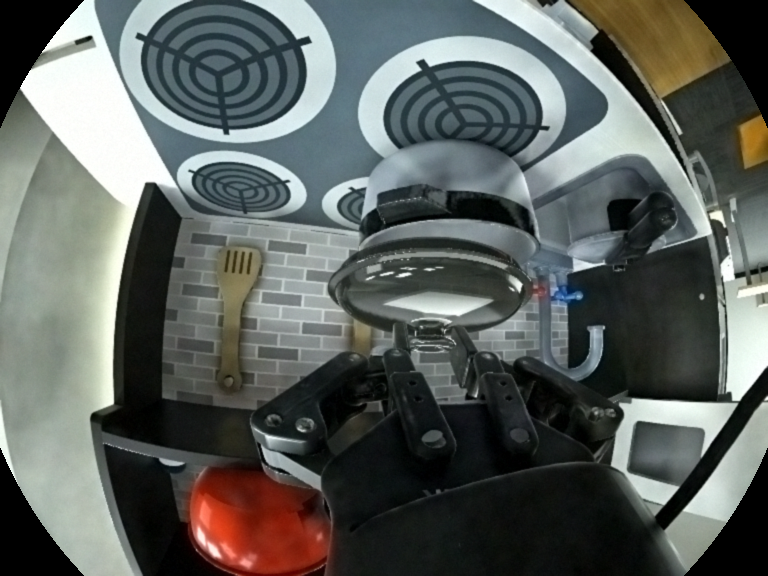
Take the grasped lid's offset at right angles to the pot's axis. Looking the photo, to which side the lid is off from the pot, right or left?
Left

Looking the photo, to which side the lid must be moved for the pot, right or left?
Right

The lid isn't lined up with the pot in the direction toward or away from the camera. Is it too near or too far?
Too near

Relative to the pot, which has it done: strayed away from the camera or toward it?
toward

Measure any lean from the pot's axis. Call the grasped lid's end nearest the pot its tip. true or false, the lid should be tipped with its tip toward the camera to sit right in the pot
true

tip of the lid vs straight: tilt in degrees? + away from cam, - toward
+12.0°
